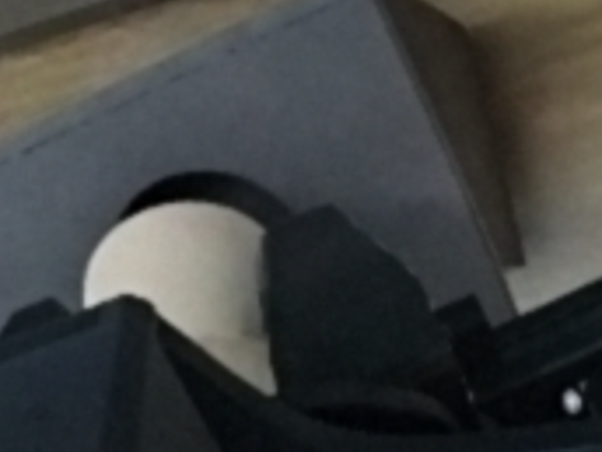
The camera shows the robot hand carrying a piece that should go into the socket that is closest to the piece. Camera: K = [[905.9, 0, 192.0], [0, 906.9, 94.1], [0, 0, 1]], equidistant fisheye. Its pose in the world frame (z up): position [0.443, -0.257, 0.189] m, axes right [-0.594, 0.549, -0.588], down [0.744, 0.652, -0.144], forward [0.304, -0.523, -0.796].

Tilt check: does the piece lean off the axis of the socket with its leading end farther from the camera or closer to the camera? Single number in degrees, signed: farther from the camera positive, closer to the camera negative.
-4
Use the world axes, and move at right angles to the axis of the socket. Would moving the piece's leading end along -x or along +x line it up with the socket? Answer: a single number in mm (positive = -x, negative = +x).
-0.3
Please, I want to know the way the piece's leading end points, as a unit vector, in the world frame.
[0.02, -0.76, -0.65]
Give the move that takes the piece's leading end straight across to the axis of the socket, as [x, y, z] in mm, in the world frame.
[0.3, 2.1, -1.6]
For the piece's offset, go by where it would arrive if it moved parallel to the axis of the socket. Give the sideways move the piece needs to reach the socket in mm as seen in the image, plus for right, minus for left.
+2.3 mm
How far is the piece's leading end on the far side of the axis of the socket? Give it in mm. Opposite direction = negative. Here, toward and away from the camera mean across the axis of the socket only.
-1.3
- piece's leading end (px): [185, 285]
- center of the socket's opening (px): [207, 263]
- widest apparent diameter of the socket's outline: 199 px
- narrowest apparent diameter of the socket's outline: 174 px
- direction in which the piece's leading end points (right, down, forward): [-0.05, -0.39, 0.92]
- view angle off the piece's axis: 35°
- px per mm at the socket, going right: 6.1
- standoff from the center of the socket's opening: 11.6 mm
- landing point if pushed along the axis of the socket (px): [196, 252]
